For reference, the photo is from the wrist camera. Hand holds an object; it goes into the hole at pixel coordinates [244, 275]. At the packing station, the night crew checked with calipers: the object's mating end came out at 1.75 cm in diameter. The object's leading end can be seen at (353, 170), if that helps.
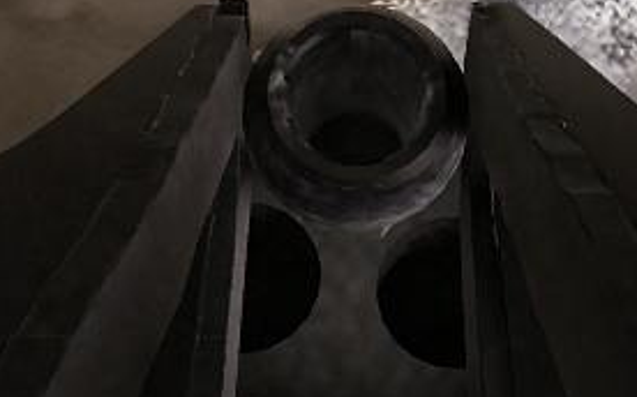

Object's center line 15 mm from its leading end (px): (355, 134)
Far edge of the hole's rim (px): (238, 202)
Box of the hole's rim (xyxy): [165, 203, 320, 353]
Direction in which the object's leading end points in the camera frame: [-0.05, 0.32, 0.95]
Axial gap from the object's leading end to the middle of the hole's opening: 9.7 mm
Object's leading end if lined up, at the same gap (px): (237, 253)
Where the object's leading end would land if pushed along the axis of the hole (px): (352, 197)
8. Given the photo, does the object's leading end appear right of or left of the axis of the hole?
Right
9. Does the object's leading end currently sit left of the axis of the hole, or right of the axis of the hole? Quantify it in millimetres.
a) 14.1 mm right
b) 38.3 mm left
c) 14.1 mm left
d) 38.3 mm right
a
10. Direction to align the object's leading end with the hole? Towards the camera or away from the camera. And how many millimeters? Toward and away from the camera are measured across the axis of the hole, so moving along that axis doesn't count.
8.3 mm towards
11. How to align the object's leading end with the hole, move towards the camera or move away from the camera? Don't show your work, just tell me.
Towards
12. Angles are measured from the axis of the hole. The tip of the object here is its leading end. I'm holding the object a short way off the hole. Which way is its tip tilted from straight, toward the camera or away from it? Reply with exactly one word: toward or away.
away
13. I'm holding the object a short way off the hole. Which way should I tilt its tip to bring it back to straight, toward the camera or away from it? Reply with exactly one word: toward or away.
toward
